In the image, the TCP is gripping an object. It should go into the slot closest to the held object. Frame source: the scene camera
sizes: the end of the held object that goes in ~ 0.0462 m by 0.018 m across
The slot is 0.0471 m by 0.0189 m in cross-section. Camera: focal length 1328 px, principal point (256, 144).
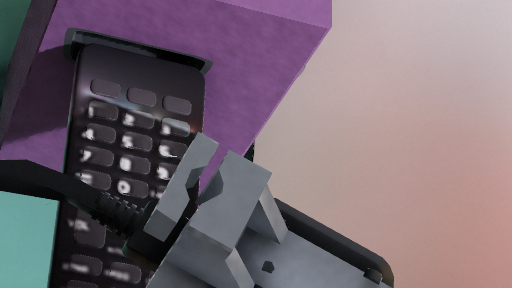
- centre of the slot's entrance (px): (134, 59)
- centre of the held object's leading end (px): (139, 66)
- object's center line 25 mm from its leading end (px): (133, 125)
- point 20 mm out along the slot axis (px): (130, 106)
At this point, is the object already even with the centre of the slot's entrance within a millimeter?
yes
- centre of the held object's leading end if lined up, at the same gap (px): (134, 60)
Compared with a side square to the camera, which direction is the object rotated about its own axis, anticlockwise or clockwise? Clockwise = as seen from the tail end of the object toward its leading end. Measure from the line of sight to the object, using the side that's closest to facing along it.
clockwise
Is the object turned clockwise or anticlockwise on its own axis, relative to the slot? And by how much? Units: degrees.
1° clockwise
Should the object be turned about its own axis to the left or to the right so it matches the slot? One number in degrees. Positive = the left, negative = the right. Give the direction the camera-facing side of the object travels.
1
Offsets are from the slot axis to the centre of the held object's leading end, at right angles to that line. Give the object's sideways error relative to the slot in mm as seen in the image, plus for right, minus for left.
+1.7 mm
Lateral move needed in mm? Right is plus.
-1.7 mm
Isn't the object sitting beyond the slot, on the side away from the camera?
Yes
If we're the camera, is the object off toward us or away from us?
away from us
